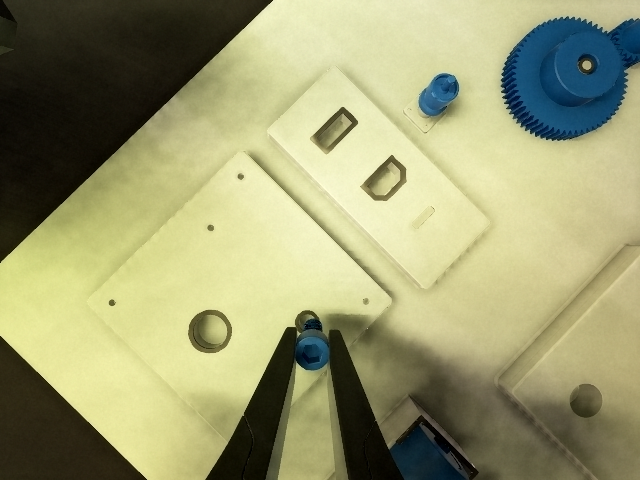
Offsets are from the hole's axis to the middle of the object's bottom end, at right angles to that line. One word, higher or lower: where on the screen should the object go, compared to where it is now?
lower

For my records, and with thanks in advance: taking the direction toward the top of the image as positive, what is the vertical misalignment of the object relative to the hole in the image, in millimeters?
+2.6 mm

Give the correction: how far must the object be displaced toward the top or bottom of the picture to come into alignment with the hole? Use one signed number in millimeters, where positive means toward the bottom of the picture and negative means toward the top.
+2.6 mm

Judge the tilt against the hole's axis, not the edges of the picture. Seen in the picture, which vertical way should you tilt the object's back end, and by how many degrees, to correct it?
Up, 5°

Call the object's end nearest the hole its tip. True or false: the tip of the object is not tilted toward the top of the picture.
False

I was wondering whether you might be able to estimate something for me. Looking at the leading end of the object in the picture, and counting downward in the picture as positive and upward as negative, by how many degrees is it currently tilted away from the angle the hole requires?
-5°

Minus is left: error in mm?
2.8 mm
